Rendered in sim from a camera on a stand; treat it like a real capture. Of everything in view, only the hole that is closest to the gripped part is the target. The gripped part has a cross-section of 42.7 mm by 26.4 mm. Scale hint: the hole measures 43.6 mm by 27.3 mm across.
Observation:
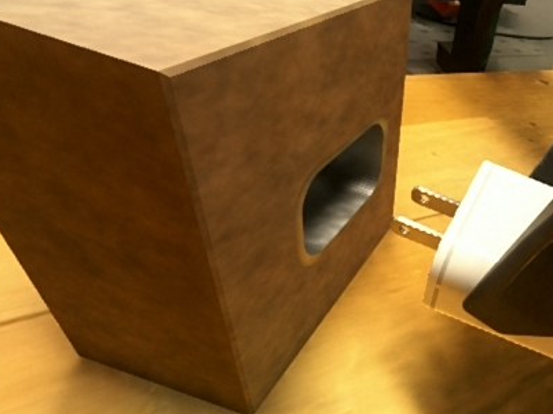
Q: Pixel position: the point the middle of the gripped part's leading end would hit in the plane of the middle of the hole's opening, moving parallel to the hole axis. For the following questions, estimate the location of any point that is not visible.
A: [340, 186]

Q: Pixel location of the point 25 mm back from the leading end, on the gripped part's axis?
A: [485, 240]

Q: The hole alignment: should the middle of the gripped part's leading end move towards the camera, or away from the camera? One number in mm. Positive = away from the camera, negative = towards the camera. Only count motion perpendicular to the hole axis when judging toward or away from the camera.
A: 5.2

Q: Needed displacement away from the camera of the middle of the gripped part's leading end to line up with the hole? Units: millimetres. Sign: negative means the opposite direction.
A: 5.2

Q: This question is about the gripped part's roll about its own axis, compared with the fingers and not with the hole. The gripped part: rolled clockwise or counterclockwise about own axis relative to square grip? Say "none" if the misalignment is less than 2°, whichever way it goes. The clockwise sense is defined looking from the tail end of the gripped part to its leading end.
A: counterclockwise

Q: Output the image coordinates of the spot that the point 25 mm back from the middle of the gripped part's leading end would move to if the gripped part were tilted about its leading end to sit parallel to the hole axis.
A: [487, 234]

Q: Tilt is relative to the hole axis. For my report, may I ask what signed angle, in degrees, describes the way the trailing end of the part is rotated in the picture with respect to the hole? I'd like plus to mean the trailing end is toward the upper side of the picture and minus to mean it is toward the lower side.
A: -4°

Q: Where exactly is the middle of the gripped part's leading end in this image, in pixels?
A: [402, 206]

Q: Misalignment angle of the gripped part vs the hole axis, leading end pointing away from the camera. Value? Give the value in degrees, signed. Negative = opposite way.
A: -2

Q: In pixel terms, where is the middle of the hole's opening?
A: [348, 185]

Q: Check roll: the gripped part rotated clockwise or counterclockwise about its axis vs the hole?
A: counterclockwise

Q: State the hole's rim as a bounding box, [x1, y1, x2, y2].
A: [302, 123, 383, 255]

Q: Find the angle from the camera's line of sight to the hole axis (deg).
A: 67°

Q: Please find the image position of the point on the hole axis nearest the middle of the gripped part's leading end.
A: [408, 205]

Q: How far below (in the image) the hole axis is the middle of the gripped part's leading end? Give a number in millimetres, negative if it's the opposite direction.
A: 1.0

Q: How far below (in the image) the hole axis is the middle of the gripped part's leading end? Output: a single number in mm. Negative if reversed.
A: 1.0

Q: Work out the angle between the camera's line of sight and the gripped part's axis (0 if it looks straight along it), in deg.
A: 77°
